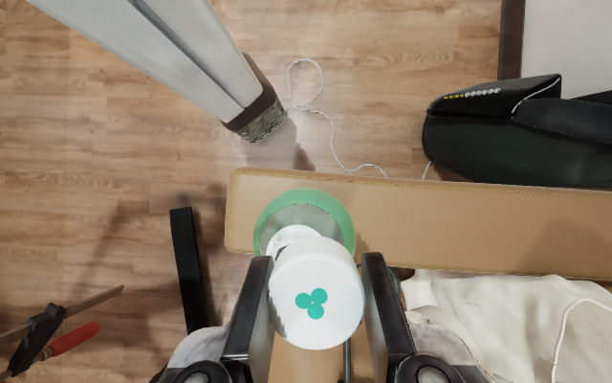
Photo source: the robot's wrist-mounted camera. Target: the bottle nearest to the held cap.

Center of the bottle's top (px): [293, 267]
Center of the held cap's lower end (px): [315, 276]
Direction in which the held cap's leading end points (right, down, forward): [0.03, -0.12, 0.99]
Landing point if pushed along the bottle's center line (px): [316, 260]
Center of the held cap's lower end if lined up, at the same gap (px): [287, 284]
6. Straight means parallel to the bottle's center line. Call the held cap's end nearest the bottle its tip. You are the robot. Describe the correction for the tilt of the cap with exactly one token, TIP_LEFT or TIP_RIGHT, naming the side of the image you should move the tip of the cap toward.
TIP_RIGHT
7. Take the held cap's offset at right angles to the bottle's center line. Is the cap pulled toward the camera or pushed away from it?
pulled
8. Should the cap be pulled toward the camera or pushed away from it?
pushed
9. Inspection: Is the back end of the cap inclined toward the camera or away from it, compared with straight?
The back end is inclined 5.3° away from the camera.
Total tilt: 5.8°
